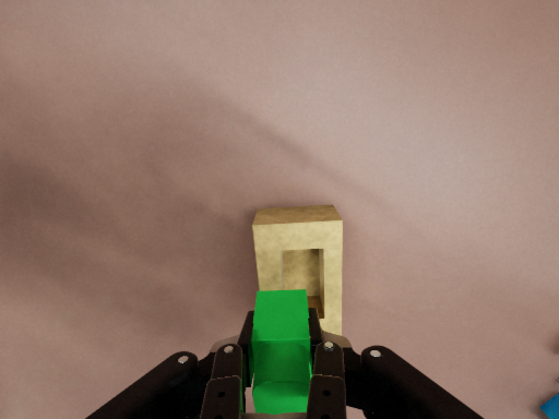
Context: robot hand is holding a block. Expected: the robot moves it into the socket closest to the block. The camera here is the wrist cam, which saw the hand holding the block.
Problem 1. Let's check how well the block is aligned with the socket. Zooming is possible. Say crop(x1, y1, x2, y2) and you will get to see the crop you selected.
crop(140, 169, 390, 419)
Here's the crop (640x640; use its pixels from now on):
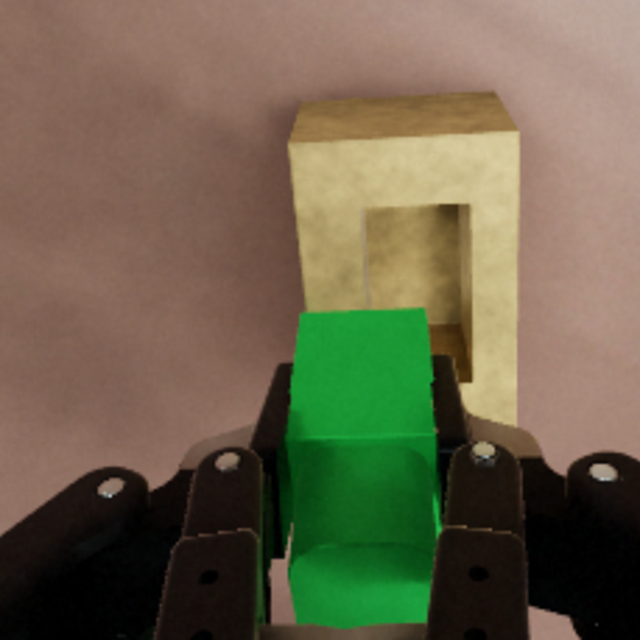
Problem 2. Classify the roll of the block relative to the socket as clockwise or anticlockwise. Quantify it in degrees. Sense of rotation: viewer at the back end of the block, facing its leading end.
0°
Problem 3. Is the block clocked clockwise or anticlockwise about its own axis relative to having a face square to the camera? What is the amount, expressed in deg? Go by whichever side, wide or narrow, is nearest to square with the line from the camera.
Anticlockwise, 3°
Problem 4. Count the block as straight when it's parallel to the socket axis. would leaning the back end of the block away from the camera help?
no
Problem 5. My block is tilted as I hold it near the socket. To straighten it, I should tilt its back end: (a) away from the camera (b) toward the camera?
b
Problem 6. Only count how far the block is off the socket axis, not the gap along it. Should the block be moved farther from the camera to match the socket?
No
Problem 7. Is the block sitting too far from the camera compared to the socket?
Yes
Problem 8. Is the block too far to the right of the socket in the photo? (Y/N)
N
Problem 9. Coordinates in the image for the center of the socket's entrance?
[419, 299]
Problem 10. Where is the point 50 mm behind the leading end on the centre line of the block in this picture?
[369, 608]
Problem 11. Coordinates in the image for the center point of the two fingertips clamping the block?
[366, 396]
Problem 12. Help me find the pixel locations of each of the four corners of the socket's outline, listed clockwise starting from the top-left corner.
[359, 208], [470, 202], [473, 382], [372, 386]
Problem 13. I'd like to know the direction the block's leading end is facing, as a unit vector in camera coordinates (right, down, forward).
[0.02, -0.40, 0.91]
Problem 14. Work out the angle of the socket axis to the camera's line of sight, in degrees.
35°
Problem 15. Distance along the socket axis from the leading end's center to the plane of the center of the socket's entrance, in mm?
28.7 mm
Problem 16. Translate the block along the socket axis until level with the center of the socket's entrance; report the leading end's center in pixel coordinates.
[369, 331]
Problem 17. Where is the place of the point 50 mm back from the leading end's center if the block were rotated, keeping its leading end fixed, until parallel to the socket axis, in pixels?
[368, 592]
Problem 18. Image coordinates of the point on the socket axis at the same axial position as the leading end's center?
[426, 365]
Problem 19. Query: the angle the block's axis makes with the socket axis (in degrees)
5°
